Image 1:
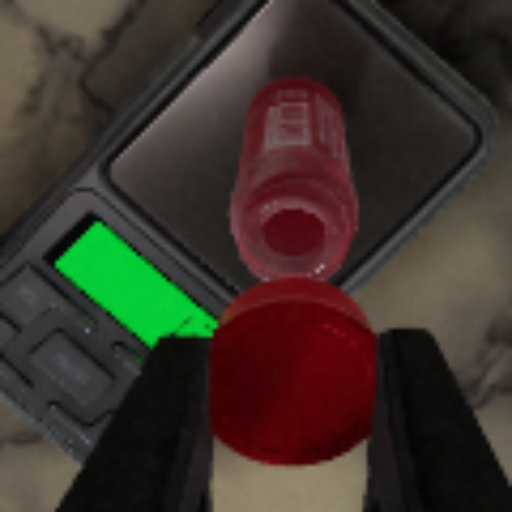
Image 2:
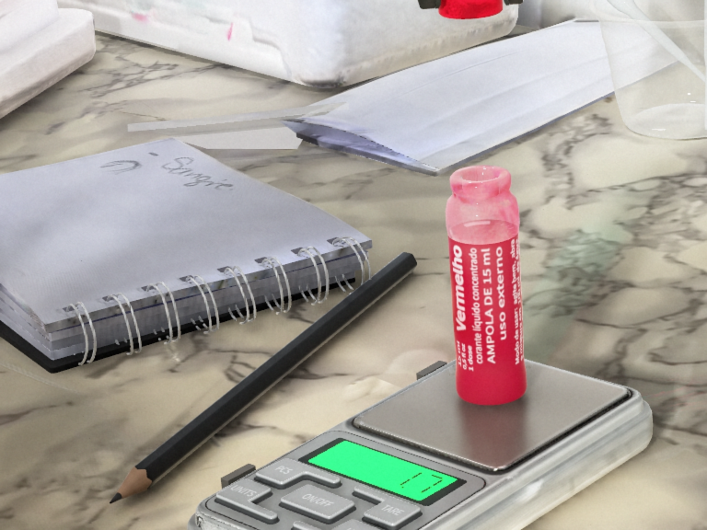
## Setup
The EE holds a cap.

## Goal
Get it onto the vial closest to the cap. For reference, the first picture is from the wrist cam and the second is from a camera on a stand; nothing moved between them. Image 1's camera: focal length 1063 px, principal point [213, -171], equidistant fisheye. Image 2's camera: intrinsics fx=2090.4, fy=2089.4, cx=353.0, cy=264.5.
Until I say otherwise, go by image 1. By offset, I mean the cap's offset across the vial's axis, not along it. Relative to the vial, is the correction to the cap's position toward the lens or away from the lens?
Away from the lens
